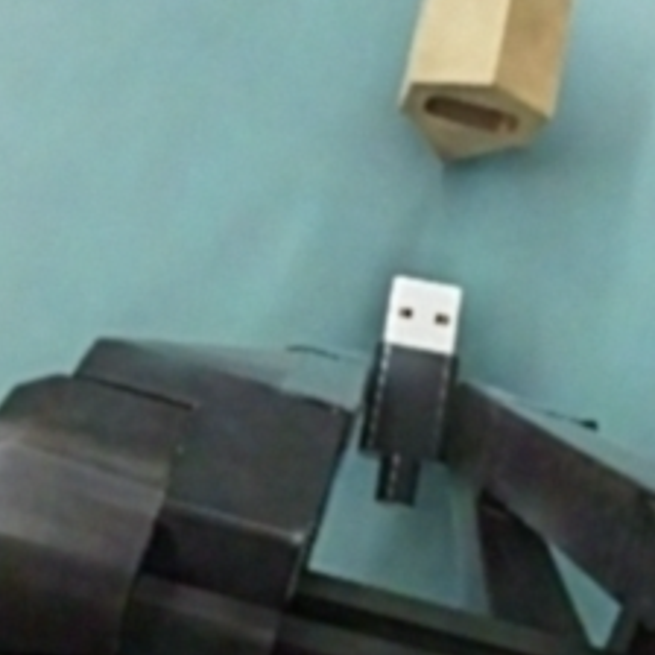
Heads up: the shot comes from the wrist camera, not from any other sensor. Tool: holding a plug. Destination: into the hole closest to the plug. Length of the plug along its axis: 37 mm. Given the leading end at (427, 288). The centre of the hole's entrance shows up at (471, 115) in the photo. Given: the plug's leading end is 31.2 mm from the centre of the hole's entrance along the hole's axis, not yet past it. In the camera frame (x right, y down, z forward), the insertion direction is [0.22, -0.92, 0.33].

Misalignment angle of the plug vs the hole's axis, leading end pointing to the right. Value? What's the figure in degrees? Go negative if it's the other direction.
-3

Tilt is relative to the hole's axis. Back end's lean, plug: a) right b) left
a

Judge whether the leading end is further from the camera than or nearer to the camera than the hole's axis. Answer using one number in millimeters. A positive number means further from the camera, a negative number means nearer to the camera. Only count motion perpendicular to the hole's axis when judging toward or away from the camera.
5.6

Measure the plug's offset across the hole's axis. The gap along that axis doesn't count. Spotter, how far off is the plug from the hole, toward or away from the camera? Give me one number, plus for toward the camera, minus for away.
-5.6 mm

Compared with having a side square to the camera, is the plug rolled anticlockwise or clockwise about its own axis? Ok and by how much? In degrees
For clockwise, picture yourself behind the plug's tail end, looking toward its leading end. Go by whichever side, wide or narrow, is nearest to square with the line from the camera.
clockwise, 4 deg

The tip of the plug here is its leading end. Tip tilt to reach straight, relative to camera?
9° toward the camera.

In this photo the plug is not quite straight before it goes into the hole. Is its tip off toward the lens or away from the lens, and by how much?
Away from the lens, 9°

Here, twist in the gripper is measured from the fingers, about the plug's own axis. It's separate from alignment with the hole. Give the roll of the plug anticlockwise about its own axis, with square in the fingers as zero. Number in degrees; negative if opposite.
4
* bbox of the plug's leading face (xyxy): [392, 277, 463, 299]
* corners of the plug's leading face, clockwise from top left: (394, 277), (463, 289), (459, 299), (392, 286)
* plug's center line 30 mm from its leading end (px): (400, 461)
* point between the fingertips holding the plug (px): (413, 392)
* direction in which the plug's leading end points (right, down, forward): [0.17, -0.86, 0.48]
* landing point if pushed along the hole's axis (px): (461, 125)
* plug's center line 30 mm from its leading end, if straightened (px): (390, 464)
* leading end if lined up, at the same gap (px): (437, 282)
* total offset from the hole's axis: 5.8 mm
